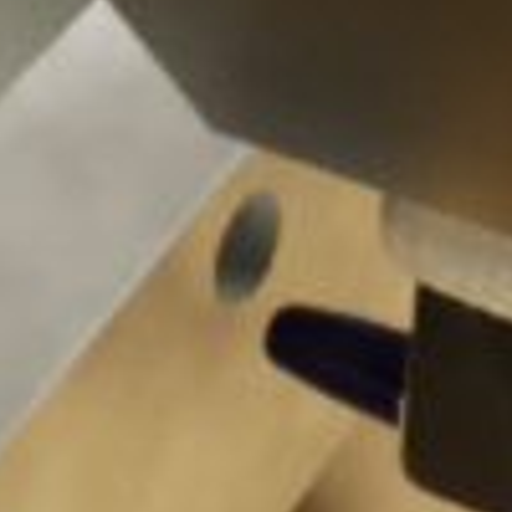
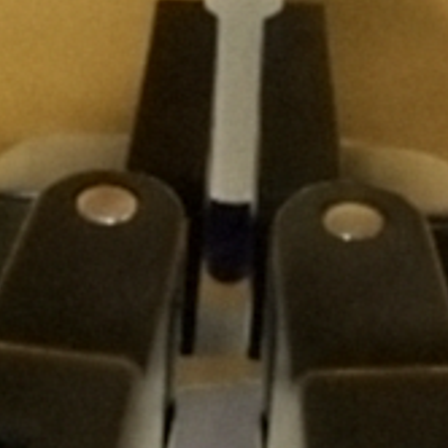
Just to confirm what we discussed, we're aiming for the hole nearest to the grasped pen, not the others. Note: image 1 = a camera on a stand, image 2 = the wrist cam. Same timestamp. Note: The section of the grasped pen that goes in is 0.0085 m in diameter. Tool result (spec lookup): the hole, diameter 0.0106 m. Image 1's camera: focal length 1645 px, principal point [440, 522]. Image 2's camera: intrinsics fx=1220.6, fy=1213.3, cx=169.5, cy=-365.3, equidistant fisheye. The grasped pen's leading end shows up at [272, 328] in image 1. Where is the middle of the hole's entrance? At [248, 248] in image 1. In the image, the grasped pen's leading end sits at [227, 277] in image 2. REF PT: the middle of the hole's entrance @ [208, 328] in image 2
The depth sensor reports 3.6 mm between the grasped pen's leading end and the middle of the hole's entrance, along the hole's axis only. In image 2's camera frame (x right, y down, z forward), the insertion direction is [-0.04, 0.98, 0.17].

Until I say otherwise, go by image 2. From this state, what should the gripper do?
Shift the grasped pen 1.8 mm left and 6.0 mm toward the camera. Then push it straight in.

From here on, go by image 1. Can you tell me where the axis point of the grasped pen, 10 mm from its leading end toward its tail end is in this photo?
[371, 368]

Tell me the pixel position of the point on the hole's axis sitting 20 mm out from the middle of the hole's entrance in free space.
[450, 327]

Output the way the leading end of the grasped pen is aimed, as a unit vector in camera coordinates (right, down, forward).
[-0.88, -0.37, 0.28]

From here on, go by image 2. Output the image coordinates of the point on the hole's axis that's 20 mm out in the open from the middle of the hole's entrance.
[218, 201]

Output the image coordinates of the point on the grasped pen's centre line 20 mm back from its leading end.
[236, 147]

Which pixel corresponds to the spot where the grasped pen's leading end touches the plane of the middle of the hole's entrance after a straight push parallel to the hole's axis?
[225, 298]

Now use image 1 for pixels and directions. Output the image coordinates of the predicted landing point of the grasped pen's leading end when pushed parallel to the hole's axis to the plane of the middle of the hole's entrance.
[237, 314]

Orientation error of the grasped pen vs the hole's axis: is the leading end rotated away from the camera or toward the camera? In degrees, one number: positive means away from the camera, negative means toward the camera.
0

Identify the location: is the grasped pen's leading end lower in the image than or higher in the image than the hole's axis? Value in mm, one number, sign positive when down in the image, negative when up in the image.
5.7
